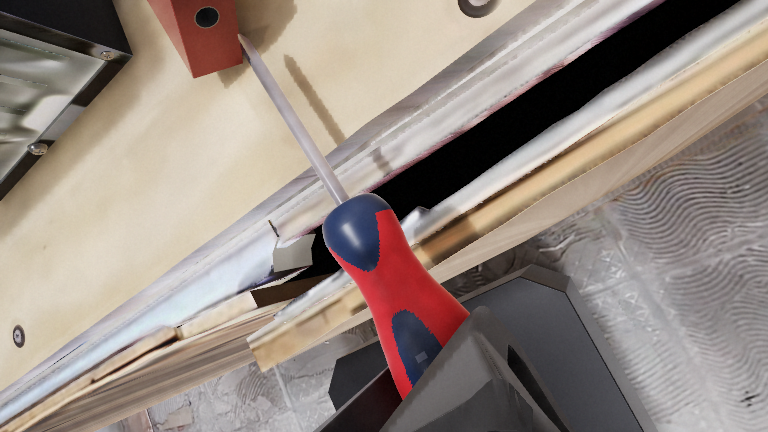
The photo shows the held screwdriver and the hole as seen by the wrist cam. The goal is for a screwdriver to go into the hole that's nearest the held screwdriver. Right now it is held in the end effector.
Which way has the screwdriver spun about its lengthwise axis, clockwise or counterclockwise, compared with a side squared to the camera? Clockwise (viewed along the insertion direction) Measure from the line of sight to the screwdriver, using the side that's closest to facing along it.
clockwise
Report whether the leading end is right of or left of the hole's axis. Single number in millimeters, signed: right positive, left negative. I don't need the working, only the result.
+5.8
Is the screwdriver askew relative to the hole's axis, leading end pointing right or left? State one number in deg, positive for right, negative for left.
+1
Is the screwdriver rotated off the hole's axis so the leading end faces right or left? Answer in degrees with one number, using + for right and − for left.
+1
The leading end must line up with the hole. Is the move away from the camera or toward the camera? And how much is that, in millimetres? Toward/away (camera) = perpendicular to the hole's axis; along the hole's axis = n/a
3.7 mm toward
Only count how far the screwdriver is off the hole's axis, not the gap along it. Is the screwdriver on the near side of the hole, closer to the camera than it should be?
No
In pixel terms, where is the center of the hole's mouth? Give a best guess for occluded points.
(207,17)
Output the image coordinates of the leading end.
(238,34)
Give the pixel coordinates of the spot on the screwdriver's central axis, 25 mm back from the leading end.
(272,89)
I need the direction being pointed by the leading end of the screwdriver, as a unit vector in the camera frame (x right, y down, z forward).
[-0.53, -0.81, 0.25]
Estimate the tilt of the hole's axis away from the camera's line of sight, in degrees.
44
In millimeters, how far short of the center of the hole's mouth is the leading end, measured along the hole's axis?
8.9 mm
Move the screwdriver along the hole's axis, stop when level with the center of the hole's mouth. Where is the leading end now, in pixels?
(227,16)
